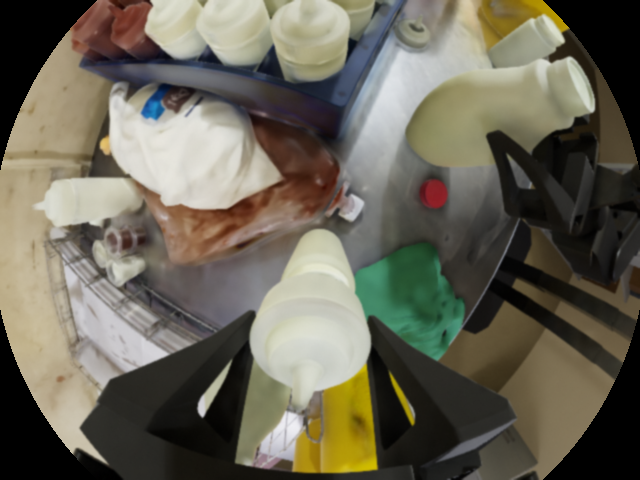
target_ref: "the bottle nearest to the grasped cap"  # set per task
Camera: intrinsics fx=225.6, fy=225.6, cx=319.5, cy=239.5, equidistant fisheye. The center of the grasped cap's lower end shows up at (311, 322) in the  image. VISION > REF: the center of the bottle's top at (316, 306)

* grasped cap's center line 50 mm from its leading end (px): (306, 398)
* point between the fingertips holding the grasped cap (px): (311, 323)
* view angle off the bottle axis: 28°
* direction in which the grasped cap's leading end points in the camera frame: [0.00, -0.20, 0.98]
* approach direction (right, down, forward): [0.01, -0.20, 0.98]
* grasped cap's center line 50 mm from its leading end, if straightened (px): (305, 397)
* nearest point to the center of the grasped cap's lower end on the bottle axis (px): (315, 334)
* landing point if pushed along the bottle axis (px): (313, 296)
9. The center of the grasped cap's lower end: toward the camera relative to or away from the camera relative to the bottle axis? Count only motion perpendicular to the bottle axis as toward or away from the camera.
toward
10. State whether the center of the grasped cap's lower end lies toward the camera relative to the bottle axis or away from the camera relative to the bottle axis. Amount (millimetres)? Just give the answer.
toward, 7 mm
